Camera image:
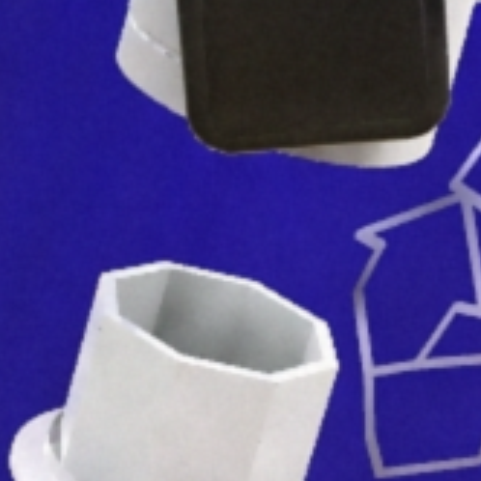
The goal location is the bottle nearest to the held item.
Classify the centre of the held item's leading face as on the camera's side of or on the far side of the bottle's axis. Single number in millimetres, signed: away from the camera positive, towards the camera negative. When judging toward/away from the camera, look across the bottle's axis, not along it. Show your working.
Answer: Bottom at x=272, y=100, bottle at x=218, y=319
Gap along the axis ≈ 24.7 mm
Pushed straight on, it lands at x=203, y=341
Its miss has a component of 25.4 px towards the camera
Scale that way ≈ 4.09 px/mm
Offset = 25.4 / 4.09 = 6.2 mm
Final answer: -6.2

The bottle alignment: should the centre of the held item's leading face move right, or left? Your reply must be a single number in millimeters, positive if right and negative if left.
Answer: 0.8
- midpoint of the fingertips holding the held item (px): x=310, y=79
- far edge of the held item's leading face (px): x=285, y=58
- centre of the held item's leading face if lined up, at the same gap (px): x=286, y=84
